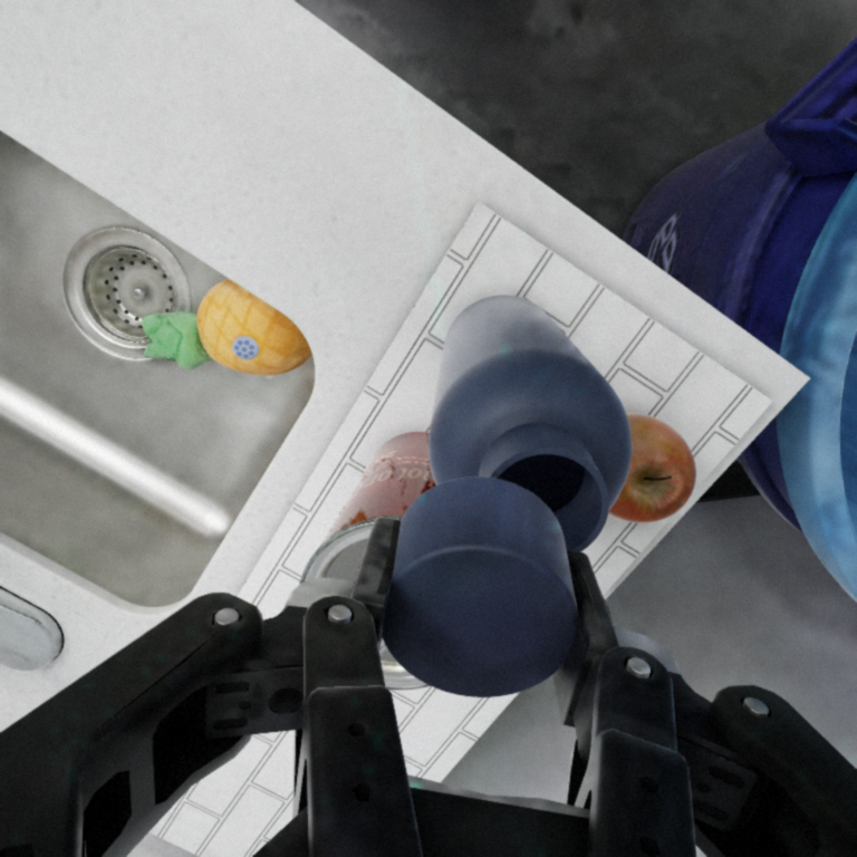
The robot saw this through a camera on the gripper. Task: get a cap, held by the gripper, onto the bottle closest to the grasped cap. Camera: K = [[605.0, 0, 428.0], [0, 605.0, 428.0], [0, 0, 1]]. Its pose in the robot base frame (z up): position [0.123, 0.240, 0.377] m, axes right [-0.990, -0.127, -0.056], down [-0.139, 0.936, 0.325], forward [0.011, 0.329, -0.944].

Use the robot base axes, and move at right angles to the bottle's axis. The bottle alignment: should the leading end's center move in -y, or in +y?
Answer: -y

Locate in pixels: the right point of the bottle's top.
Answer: (609, 497)

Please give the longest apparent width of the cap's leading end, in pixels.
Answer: 169 px

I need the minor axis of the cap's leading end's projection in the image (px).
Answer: 137 px

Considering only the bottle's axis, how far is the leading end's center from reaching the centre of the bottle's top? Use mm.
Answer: 23 mm

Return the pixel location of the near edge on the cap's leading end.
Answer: (464, 475)

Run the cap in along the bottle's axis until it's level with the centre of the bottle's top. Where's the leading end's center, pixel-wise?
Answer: (477, 507)

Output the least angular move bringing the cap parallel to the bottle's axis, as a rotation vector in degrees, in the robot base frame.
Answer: [7, -1, 0]

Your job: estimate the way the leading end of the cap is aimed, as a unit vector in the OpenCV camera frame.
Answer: [0.09, -0.43, 0.90]

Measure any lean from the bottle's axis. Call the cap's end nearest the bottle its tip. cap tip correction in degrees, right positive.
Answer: -3

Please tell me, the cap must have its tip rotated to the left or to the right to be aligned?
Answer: To the left.

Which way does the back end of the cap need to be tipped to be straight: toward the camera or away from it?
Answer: The back end needs to be tipped toward the camera.

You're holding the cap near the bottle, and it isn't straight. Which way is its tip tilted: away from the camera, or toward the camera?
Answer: toward

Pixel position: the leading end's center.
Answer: (479, 547)

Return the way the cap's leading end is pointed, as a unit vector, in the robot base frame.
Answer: [-0.02, -0.12, -0.99]

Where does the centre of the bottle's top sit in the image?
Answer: (544, 507)

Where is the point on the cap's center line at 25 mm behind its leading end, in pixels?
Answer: (477, 618)

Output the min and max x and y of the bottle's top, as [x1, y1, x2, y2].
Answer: [480, 447, 608, 562]
